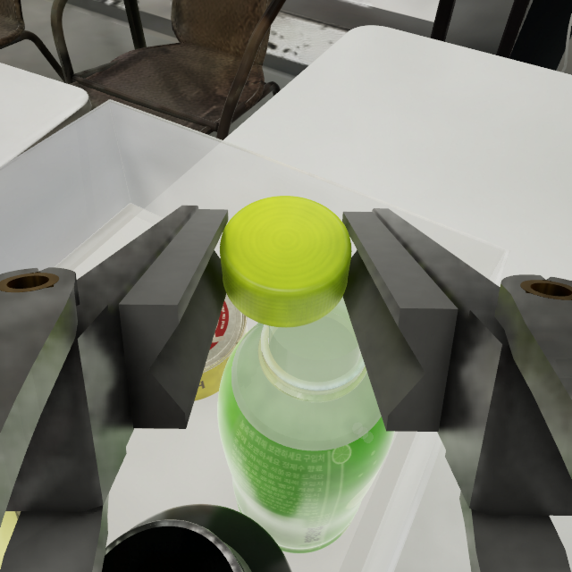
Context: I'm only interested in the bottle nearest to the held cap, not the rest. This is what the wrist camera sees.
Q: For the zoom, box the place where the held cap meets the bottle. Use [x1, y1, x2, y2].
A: [130, 150, 380, 400]
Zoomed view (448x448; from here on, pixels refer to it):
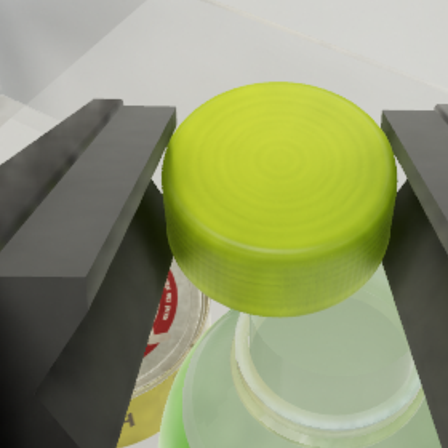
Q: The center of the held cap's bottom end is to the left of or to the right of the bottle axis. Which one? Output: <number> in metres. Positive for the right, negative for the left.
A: -0.009
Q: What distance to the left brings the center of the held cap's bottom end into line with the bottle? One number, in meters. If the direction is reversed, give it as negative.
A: -0.009
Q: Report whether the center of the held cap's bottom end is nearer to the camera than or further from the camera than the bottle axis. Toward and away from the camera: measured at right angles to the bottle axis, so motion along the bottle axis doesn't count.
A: further
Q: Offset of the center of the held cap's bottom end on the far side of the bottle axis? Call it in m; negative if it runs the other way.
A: 0.004
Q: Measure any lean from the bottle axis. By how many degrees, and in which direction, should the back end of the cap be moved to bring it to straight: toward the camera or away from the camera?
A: 3°, away from the camera
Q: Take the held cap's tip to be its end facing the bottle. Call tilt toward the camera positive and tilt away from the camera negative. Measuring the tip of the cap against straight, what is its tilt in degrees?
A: -3°
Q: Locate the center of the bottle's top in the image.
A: [337, 297]
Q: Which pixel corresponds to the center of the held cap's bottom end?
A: [278, 221]
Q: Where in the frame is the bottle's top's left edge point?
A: [248, 291]
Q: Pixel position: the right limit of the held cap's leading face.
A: [389, 229]
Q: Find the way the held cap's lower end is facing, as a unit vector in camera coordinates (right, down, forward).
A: [-0.01, 0.57, 0.82]
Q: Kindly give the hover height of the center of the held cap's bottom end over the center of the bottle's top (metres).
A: 0.011
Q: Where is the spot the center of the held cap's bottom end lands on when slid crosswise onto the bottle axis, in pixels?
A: [343, 251]
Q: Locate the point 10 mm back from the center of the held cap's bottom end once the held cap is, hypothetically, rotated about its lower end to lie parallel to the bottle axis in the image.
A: [279, 171]
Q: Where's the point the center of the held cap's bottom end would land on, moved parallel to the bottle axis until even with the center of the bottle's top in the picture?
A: [277, 268]
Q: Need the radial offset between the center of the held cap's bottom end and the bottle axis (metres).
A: 0.010
